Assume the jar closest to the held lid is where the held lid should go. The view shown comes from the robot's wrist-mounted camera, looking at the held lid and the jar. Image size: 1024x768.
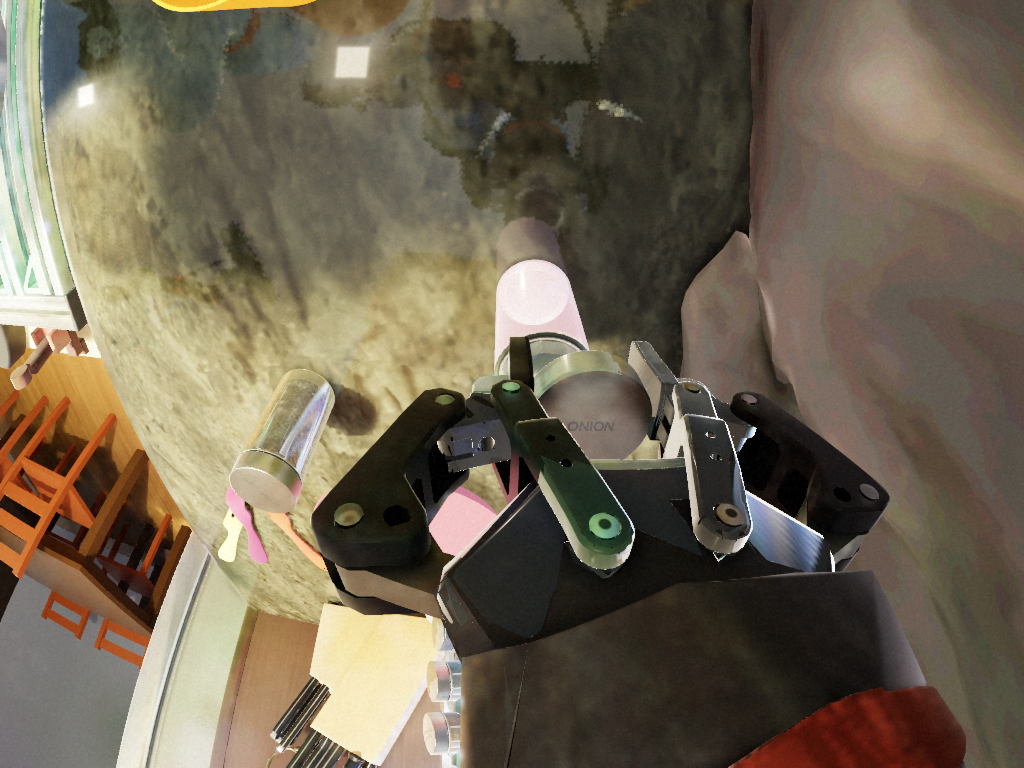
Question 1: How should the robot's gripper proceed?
Tilt the held lid's back end 2 degrees to the left and 6 degrees further from the camera, pivoting on its leading end. Shift the held lid 13 mm to the left and 10 mm further from the camera. Then guide it straight on.
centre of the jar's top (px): [546, 390]
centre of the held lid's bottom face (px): [584, 404]
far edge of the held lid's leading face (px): [590, 449]
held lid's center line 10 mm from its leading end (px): [589, 420]
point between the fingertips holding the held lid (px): [575, 361]
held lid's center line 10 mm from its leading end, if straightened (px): [588, 423]
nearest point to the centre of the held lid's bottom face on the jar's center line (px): [551, 429]
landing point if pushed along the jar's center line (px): [575, 365]
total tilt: 7 degrees
